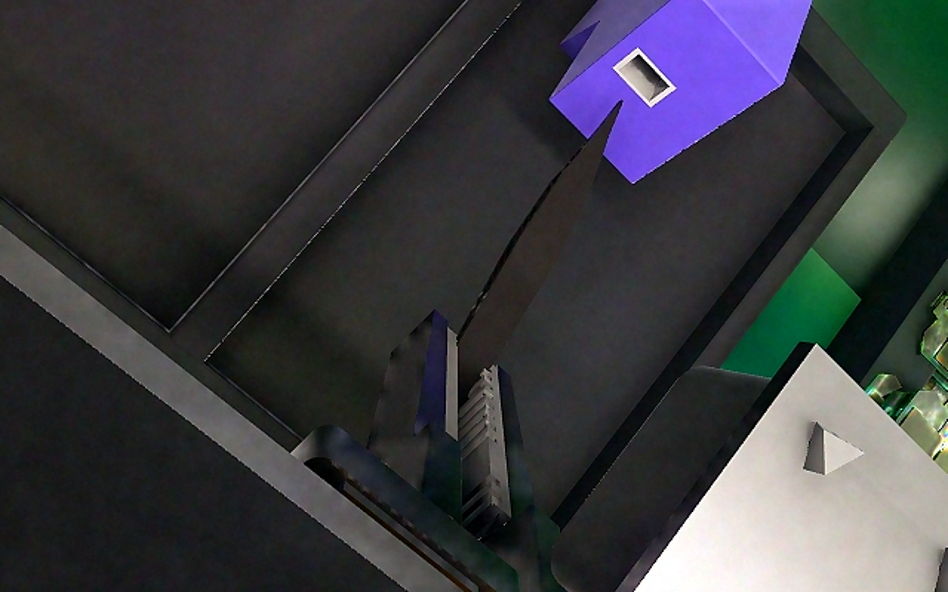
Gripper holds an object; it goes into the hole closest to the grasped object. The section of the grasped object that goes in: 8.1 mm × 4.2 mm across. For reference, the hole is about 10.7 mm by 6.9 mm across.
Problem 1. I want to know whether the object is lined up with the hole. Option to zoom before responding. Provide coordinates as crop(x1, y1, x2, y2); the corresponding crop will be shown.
crop(550, 30, 720, 200)
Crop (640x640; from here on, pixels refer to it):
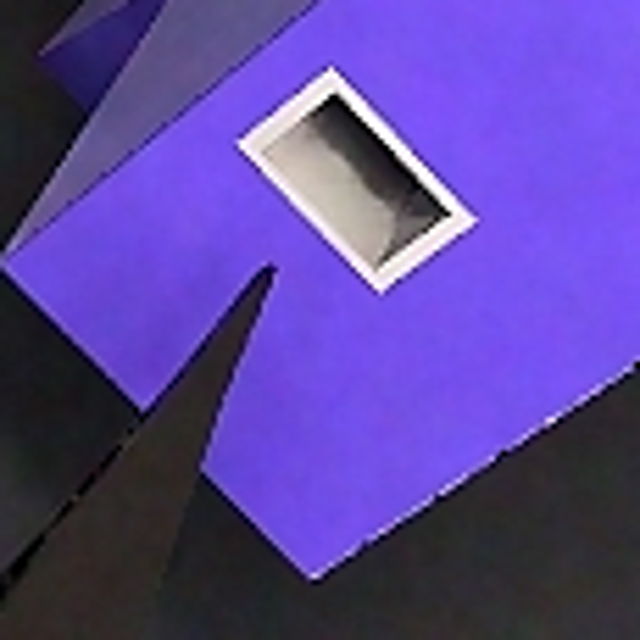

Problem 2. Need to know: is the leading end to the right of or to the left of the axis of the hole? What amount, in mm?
left, 2.2 mm

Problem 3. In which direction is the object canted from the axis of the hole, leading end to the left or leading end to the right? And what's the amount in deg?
right, 1°

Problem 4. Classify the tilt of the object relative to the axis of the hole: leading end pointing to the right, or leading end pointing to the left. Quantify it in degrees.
right, 1°

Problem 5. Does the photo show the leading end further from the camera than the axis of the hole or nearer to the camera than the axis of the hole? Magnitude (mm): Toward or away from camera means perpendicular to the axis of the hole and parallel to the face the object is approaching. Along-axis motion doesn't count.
further, 7.2 mm

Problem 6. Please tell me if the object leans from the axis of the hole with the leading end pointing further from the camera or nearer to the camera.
nearer

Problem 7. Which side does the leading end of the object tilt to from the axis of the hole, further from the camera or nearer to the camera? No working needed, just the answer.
nearer

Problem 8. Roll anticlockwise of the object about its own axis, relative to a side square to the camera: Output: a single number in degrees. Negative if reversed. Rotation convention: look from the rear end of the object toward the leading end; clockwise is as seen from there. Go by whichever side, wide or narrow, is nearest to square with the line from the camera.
-20

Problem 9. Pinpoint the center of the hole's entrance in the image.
(355, 182)

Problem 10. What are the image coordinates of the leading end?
(266, 271)

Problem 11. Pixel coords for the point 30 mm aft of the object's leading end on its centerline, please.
(92, 559)

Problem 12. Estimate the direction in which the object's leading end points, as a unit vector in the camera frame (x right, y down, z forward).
[0.43, -0.68, 0.59]

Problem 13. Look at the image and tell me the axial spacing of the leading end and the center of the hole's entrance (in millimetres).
2.7 mm

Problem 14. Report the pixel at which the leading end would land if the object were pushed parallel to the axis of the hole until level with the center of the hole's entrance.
(278, 250)

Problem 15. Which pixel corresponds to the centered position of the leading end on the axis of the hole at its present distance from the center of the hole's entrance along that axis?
(344, 203)

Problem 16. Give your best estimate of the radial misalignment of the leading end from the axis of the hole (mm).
7.5 mm
